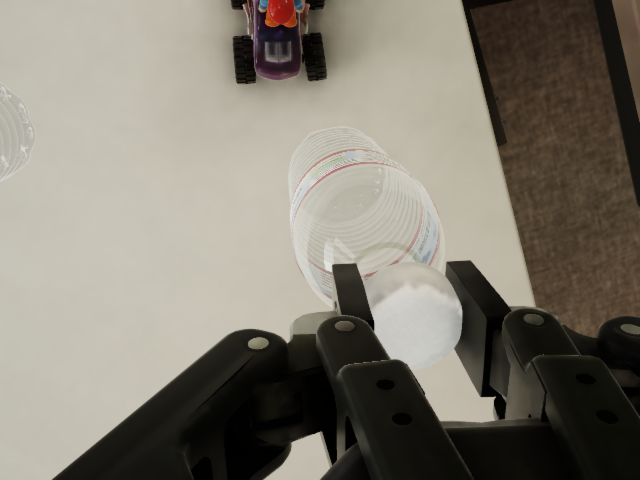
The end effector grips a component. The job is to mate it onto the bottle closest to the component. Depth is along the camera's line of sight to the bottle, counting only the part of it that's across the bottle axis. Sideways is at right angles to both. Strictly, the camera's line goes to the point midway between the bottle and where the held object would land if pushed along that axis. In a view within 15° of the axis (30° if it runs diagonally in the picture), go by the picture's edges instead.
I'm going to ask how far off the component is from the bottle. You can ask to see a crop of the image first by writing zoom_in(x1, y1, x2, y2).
zoom_in(240, 150, 510, 420)
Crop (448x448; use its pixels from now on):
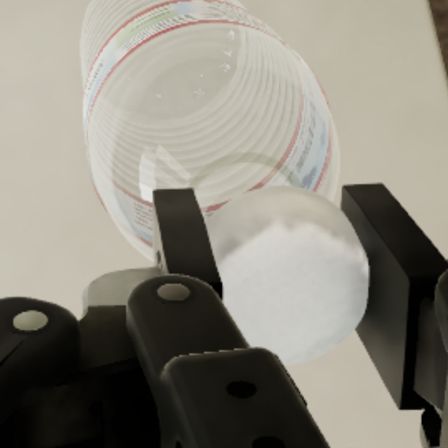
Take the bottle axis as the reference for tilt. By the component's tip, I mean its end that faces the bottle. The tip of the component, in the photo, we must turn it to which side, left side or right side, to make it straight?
left
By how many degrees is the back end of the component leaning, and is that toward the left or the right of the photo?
3°, toward the left.
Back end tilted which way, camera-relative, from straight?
Away from the camera.
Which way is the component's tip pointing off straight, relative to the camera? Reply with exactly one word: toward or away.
toward
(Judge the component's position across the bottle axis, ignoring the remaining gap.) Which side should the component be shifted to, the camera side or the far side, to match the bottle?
The far side, 10 mm.
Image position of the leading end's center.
(273, 260)
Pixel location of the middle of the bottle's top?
(253, 234)
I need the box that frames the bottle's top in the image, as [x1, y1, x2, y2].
[198, 182, 307, 284]
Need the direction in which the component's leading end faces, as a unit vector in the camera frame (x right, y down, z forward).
[-0.06, -0.39, 0.92]
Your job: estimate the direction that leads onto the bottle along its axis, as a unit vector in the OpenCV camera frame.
[-0.07, -0.32, 0.94]
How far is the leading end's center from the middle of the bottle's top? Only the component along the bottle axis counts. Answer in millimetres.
32 mm
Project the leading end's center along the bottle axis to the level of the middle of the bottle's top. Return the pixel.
(239, 192)
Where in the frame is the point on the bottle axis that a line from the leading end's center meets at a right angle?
(288, 309)
